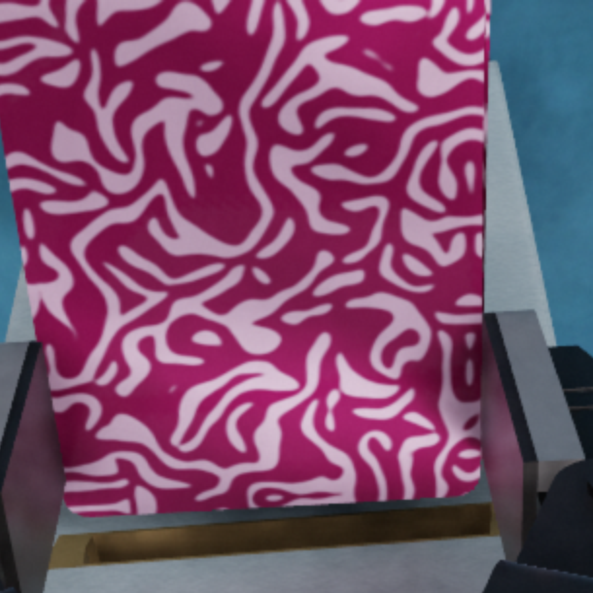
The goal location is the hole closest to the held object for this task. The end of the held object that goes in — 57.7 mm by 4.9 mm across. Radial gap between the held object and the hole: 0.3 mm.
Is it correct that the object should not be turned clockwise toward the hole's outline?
No
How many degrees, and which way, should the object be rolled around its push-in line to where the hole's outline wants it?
2° clockwise.
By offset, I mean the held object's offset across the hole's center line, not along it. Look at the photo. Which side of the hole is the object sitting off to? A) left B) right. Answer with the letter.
A
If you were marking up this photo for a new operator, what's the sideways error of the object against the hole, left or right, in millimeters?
Left, 1 mm
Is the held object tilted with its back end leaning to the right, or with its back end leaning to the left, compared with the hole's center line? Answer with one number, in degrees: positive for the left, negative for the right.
-5
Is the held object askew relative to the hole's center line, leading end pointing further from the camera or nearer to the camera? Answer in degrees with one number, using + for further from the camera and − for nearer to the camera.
-11
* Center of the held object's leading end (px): (274, 500)
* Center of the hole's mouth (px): (285, 534)
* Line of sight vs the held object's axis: 55°
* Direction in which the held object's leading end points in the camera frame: [0.06, 0.85, 0.52]
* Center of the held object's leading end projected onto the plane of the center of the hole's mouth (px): (280, 534)
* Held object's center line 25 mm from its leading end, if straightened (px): (251, 366)
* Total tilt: 12°
